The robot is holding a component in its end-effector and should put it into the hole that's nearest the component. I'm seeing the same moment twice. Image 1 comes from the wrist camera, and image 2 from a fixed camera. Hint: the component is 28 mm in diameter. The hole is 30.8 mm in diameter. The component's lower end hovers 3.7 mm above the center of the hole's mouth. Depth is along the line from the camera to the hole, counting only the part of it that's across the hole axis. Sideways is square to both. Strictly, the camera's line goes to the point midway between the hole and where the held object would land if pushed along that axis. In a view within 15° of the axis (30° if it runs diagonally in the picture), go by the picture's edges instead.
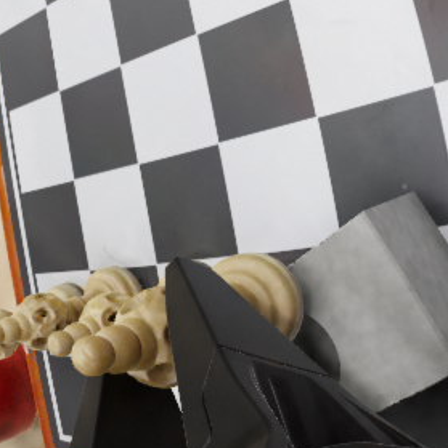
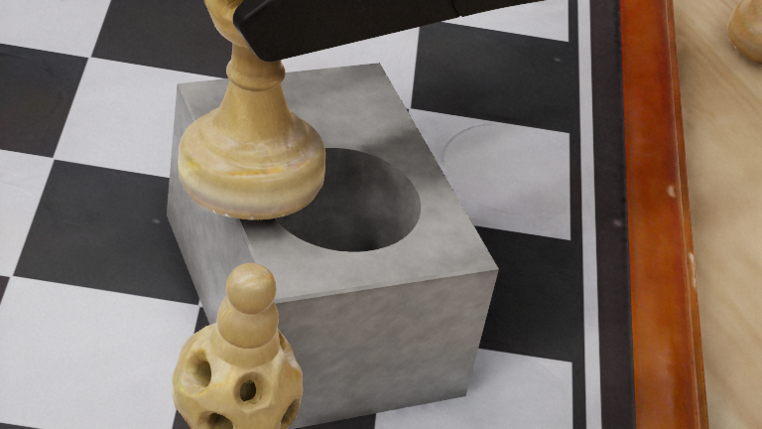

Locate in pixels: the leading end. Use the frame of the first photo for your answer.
(258, 303)

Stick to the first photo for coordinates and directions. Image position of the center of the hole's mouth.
(289, 362)

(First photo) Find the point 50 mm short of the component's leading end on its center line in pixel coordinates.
(140, 346)

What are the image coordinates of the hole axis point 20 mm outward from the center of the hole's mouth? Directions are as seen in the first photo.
(246, 388)

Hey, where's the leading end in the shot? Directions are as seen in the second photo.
(251, 181)

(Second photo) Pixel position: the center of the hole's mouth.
(343, 198)

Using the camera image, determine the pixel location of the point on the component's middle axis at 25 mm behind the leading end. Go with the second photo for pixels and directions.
(256, 68)

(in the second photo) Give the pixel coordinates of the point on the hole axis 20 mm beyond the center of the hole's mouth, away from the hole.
(356, 118)

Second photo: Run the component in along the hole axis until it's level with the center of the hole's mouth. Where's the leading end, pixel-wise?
(249, 196)

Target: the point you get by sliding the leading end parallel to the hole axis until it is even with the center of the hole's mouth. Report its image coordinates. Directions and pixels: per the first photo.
(265, 299)

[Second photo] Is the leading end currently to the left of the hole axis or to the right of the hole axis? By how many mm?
left, 18.1 mm

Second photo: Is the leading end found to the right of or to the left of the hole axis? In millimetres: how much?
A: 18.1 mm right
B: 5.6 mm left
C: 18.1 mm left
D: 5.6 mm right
C

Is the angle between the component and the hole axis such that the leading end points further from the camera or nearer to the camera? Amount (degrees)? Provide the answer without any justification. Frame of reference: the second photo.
nearer, 7.0°

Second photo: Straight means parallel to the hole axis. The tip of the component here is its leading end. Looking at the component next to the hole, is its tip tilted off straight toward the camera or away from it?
Its tip is tilted off toward the camera.

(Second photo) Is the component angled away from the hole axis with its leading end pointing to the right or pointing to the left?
right

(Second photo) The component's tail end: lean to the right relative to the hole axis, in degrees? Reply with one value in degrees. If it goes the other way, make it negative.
-3.8

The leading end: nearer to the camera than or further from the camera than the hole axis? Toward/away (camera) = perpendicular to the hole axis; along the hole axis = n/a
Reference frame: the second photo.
nearer

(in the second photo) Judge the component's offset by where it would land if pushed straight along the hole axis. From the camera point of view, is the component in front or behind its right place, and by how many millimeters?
In front, 3.6 mm

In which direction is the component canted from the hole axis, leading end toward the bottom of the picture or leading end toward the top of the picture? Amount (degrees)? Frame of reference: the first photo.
down, 1.0°
